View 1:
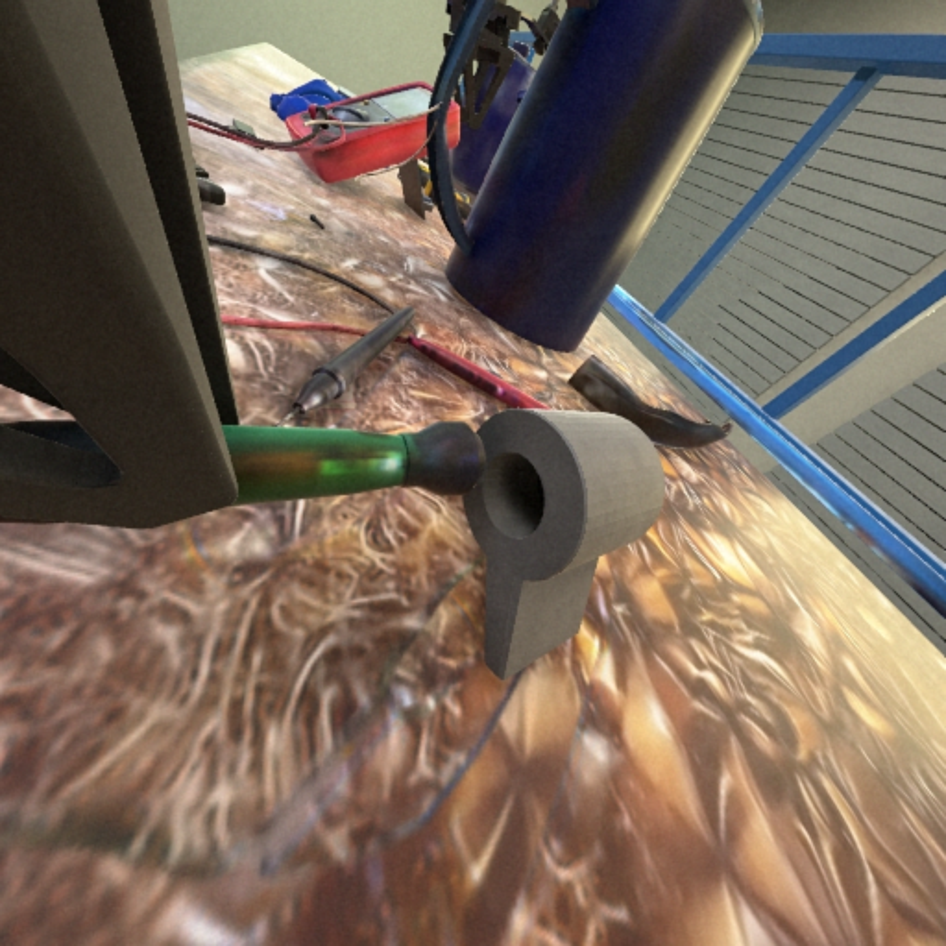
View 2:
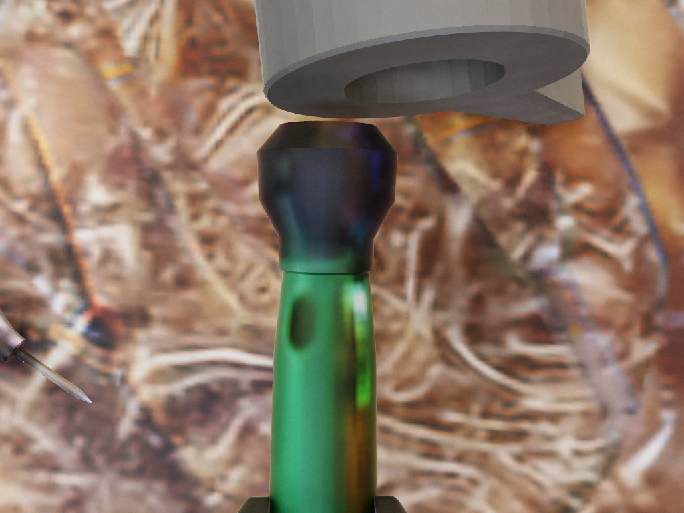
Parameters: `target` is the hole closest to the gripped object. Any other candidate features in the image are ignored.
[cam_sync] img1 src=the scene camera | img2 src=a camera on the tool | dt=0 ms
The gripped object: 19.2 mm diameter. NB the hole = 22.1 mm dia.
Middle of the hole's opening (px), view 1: [510, 495]
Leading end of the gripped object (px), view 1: [472, 458]
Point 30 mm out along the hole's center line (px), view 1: [401, 514]
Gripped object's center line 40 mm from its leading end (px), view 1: [303, 463]
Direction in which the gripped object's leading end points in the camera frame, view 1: [0.87, -0.05, 0.49]
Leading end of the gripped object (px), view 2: [327, 126]
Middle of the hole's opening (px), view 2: [423, 83]
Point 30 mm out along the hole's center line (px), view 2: [446, 302]
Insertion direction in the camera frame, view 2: [-0.10, -0.99, 0.02]
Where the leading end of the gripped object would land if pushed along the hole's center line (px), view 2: [324, 94]
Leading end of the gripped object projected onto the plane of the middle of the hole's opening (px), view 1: [485, 457]

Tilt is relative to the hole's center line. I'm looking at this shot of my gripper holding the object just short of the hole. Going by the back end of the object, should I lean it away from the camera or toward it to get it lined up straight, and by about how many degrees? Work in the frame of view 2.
Toward the camera, 4.4°

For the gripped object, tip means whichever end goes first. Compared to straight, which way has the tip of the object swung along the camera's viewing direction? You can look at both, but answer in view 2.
Toward the camera

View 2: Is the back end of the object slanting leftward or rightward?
It slants leftward.

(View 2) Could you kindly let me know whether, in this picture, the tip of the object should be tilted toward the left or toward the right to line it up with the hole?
The tip should be tilted toward the left.

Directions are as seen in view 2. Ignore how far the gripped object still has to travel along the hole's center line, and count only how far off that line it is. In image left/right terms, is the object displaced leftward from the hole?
Yes

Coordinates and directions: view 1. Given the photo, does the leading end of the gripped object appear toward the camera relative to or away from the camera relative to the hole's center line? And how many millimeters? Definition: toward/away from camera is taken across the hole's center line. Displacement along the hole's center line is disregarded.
Away, 8.3 mm

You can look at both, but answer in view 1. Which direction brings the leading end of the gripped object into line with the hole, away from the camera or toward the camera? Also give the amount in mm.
Toward, 8.3 mm

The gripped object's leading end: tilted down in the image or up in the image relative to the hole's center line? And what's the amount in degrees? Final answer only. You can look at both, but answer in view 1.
Down, 2.4 degrees

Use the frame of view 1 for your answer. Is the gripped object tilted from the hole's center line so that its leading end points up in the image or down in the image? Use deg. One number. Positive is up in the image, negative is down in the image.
-2.4
